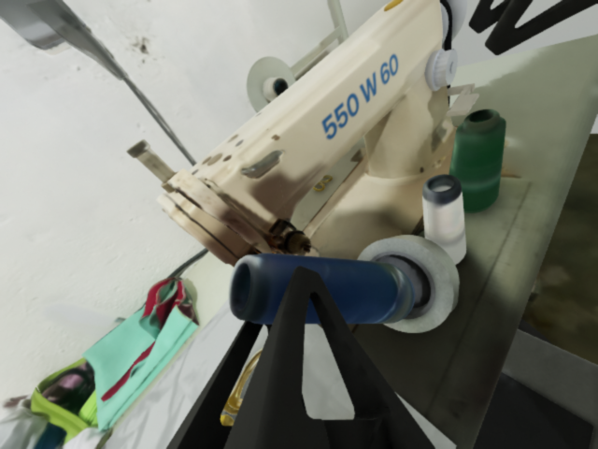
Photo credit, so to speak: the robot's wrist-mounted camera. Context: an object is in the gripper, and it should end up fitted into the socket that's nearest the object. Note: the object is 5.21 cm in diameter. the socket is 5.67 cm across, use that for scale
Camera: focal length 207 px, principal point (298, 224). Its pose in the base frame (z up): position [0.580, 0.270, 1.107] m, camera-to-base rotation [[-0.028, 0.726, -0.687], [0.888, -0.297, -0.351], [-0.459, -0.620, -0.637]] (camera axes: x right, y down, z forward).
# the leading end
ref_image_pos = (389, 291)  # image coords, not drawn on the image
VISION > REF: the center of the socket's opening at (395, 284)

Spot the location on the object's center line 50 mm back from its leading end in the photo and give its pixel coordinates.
(356, 290)

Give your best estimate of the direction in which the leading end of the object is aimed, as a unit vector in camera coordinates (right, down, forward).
[0.77, 0.21, 0.60]

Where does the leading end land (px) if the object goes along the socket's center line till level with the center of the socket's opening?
(391, 289)

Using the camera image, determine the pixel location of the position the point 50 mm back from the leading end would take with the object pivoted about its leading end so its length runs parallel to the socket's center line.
(365, 309)

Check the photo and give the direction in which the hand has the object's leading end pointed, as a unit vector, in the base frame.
[-0.28, 0.41, -0.87]

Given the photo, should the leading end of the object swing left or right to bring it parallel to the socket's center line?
Left

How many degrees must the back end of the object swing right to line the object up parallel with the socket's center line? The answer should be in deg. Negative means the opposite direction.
10

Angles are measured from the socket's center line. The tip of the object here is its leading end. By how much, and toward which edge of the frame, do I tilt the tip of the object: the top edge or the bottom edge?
14° toward the top edge

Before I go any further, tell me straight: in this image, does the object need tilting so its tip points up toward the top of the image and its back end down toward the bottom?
Yes

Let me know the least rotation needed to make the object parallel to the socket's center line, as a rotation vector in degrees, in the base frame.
[0, 16, 8]

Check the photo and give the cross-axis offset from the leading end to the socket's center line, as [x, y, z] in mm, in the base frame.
[-2.2, 4.9, 3.9]

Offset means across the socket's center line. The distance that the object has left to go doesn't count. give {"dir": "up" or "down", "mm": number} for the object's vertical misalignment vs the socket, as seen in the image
{"dir": "down", "mm": 5.7}

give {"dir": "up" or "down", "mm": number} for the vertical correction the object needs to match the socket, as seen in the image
{"dir": "up", "mm": 5.7}

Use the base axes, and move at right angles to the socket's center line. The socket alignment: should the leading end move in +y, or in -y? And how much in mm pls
+y, 4.9 mm
